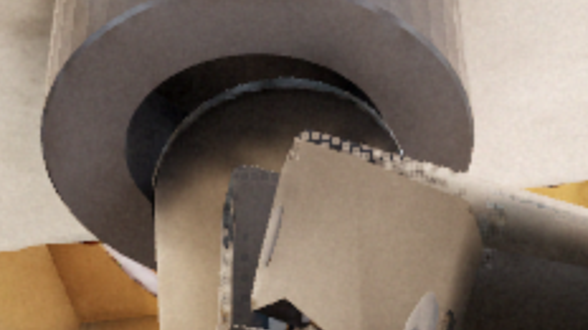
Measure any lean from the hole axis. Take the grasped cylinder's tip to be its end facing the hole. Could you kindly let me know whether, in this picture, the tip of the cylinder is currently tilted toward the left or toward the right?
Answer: The tip is tilted toward the left.
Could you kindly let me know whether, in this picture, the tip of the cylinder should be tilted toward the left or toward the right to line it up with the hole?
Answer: The tip should be tilted toward the right.
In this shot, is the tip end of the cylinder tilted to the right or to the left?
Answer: It's tilted to the left.
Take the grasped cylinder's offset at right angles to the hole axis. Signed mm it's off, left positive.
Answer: -3.0 mm
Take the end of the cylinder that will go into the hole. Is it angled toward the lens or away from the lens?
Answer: Away from the lens
